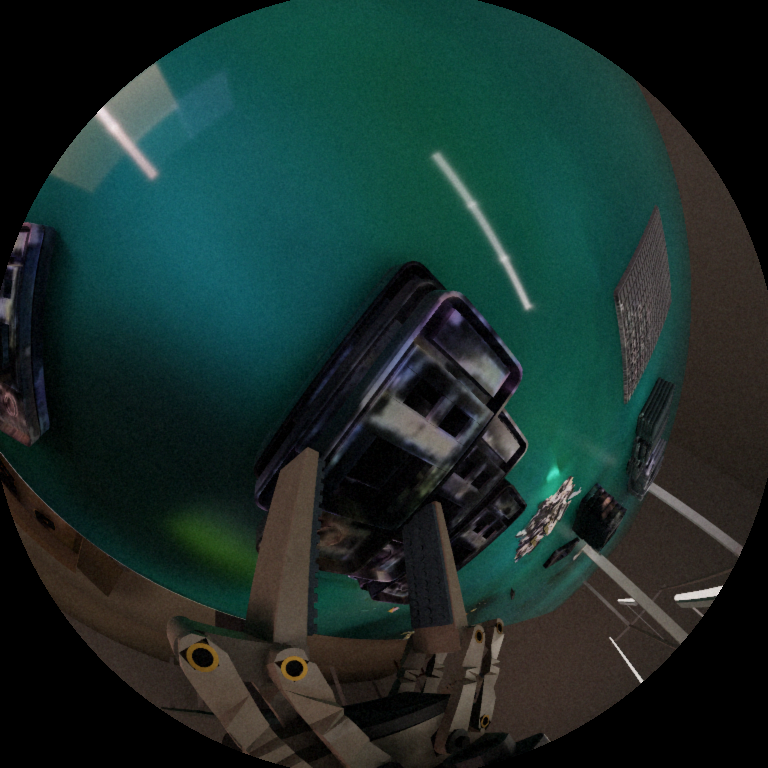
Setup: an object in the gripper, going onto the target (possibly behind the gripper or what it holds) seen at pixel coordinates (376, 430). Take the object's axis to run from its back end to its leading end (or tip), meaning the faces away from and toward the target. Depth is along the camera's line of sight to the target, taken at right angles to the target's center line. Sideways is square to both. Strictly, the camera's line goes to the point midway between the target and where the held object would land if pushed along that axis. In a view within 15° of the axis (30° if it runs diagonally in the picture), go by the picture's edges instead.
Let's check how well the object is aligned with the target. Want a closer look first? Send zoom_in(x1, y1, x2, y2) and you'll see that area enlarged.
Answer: zoom_in(130, 140, 590, 600)
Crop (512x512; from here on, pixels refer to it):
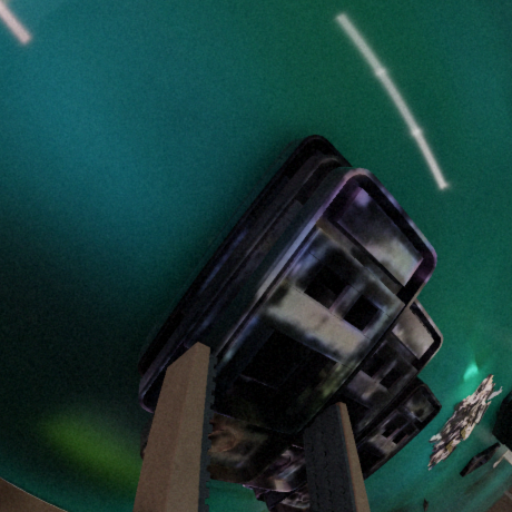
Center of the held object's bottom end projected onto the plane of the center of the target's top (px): (269,334)
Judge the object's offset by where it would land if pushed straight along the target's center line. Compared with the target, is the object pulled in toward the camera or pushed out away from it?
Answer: Pushed out
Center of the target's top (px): (274,323)
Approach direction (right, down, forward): [-0.34, -0.33, 0.88]
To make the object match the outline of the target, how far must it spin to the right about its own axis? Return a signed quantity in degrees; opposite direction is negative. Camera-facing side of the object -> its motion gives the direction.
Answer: 2
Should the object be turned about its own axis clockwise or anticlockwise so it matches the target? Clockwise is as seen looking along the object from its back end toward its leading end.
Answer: Clockwise
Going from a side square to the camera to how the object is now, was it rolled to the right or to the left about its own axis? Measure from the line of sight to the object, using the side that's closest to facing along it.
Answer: Left
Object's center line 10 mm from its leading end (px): (289,367)
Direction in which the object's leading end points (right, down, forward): [-0.34, -0.33, 0.88]
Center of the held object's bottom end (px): (280,351)
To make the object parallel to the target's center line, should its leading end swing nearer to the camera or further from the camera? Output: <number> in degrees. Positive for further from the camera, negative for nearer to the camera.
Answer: 0
